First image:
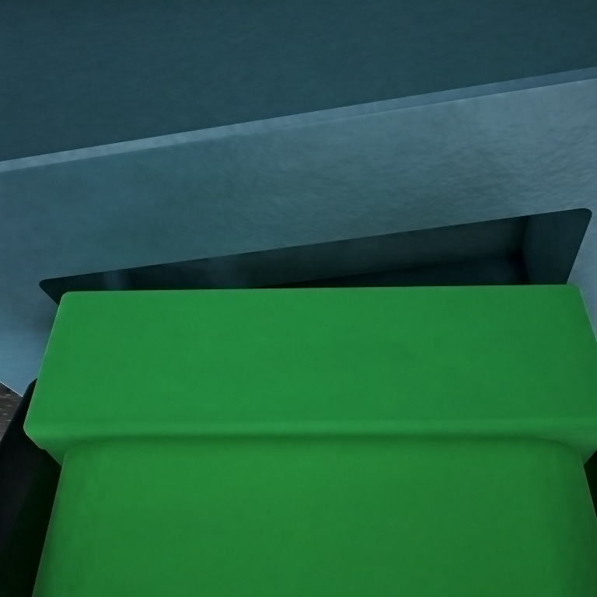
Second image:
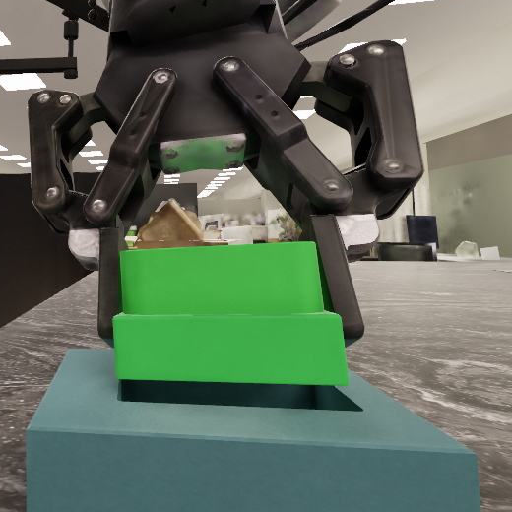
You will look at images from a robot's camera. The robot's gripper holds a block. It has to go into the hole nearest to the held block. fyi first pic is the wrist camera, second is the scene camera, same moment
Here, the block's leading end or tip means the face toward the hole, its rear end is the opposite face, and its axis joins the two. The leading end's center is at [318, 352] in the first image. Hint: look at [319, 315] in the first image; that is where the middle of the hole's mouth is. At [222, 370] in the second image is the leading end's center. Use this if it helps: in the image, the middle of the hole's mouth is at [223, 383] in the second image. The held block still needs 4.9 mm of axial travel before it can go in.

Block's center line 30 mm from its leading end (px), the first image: [320, 582]
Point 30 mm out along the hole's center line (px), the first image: [334, 538]
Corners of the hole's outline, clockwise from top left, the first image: [33, 280], [595, 206], [544, 342], [141, 386]
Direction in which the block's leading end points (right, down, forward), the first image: [0.01, -0.82, 0.58]
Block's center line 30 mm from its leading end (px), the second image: [213, 274]
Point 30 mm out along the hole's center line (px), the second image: [220, 289]
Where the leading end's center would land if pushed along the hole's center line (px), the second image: [222, 386]
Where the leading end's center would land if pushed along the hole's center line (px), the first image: [316, 322]

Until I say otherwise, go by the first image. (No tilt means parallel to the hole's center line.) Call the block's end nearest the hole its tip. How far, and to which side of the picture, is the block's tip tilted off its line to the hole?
3° to the right

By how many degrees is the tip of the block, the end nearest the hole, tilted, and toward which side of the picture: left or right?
3° to the right

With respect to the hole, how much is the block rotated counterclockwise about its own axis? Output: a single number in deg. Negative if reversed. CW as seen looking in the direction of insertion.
-8

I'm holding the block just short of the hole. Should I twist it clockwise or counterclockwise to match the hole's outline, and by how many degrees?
Counterclockwise, 8 degrees.

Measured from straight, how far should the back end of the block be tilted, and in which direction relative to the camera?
5°, away from the camera

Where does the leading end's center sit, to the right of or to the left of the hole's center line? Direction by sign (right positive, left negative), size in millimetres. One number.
-0.5

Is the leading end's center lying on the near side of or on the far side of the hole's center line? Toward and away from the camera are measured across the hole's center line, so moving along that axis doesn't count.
Far side

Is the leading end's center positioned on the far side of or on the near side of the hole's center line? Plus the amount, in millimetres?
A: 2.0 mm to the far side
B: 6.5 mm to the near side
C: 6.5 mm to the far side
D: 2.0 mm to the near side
A
